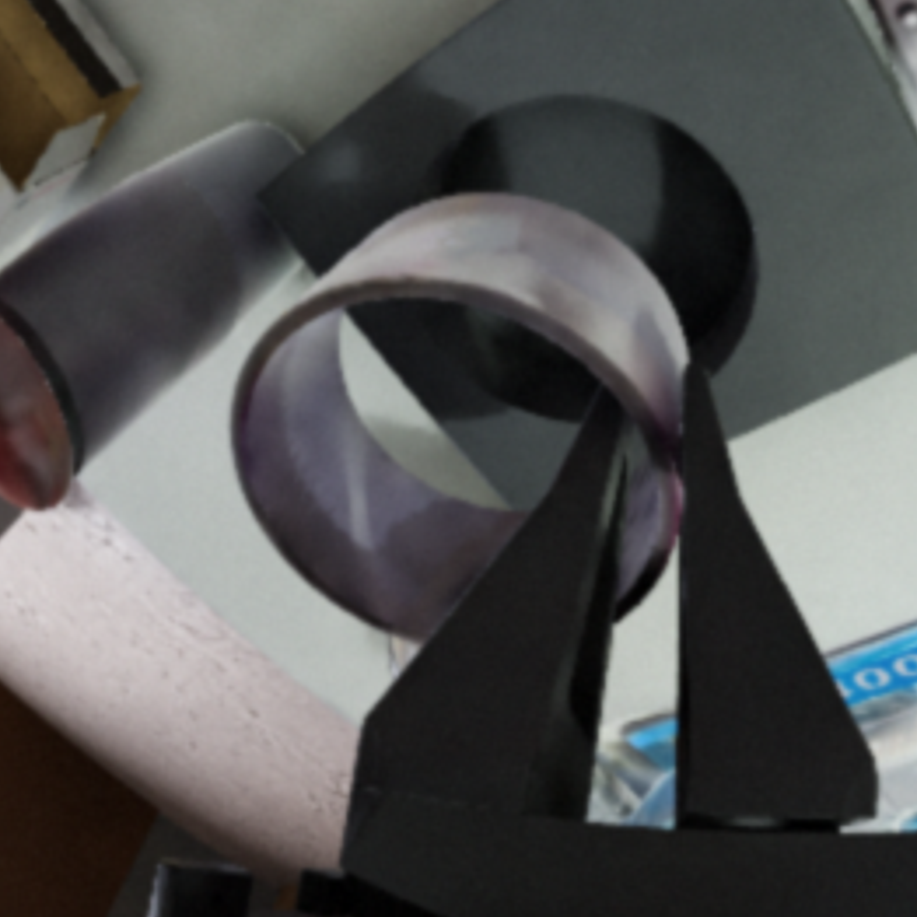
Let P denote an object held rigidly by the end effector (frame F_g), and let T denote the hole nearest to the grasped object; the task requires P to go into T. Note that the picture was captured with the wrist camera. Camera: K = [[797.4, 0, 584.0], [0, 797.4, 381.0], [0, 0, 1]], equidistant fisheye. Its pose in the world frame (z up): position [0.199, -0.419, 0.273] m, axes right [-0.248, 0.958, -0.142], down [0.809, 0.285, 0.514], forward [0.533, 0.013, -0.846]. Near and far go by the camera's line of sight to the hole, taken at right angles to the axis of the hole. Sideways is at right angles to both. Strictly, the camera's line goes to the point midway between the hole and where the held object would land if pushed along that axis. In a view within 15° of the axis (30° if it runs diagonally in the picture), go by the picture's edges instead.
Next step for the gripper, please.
Move the object 6.7 mm to the right and 18.2 mm nearer to the camera. Then guide it straight in.

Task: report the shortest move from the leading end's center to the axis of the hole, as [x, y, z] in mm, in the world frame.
[-17.2, 9.0, 0.0]

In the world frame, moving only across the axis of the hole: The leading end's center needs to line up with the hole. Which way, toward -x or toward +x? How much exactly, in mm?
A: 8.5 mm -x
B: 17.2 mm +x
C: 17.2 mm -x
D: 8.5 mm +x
C

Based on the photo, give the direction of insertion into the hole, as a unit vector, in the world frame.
[0.00, 0.00, -1.00]

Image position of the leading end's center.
(499, 374)

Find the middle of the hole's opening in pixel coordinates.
(576, 273)

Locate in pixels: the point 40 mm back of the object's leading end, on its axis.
(446, 488)

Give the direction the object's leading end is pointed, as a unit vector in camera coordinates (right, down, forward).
[0.13, -0.49, 0.86]

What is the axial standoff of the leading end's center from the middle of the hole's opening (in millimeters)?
22.3 mm

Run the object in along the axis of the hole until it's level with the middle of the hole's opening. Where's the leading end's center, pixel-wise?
(521, 326)

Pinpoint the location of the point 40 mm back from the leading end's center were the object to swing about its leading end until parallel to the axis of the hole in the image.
(446, 493)

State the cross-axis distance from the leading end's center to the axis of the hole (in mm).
19.4 mm
